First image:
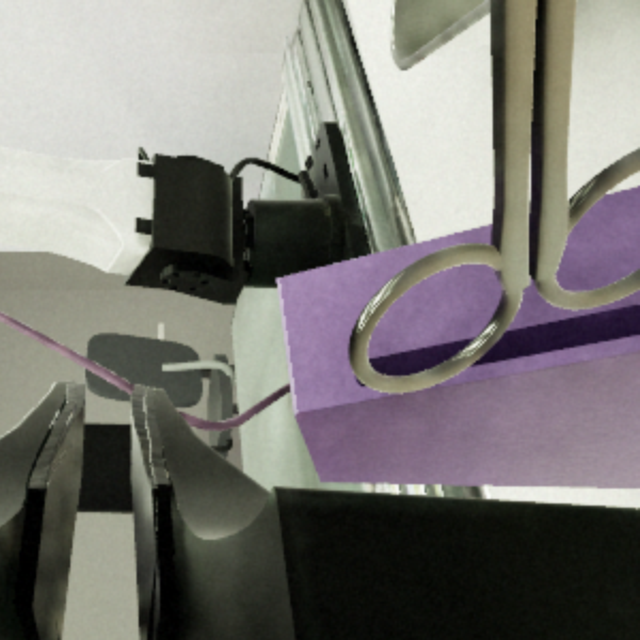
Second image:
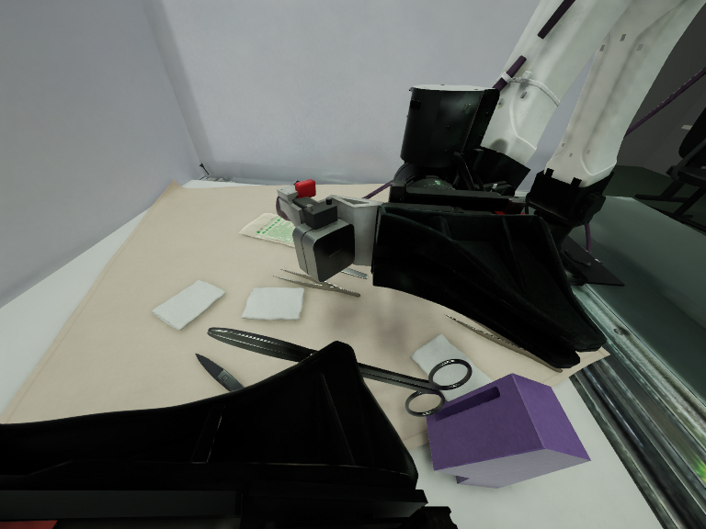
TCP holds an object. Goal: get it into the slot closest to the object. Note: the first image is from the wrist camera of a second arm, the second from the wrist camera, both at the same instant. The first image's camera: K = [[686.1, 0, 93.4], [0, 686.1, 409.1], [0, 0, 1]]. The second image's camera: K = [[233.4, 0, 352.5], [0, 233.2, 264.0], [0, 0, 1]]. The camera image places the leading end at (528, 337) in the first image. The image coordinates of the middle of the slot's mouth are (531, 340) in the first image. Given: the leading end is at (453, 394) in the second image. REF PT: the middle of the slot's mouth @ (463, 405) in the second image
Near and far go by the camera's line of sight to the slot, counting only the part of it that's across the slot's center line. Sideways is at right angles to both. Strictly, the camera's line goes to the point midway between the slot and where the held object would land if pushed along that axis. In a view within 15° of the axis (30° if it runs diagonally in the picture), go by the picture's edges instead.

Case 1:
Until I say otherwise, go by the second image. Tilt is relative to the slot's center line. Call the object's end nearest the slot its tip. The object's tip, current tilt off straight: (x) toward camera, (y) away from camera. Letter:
y

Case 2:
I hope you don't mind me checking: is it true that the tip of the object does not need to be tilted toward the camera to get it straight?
No

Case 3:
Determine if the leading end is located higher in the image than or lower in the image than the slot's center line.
Higher

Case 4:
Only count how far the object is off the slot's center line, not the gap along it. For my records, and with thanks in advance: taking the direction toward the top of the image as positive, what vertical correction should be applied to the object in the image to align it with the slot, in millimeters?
-5 mm

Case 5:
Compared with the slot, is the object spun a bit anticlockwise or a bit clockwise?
anticlockwise

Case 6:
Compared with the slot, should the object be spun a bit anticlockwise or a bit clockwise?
clockwise

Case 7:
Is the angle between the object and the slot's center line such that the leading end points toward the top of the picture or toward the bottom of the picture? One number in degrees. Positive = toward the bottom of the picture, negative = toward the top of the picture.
-2

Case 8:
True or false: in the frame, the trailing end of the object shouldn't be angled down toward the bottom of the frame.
True
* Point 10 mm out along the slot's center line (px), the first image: (535, 307)
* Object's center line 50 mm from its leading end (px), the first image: (531, 81)
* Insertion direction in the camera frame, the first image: [0.42, 0.49, 0.76]
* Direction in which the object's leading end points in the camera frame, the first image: [0.45, 0.53, 0.72]
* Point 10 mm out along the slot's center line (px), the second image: (451, 402)
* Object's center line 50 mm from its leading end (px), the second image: (394, 378)
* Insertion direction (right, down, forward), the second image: [0.90, 0.37, 0.23]
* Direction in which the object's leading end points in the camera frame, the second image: [0.88, 0.36, 0.30]
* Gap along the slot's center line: 9 mm
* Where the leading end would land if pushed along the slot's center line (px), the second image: (463, 397)
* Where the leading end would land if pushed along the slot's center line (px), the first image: (524, 365)
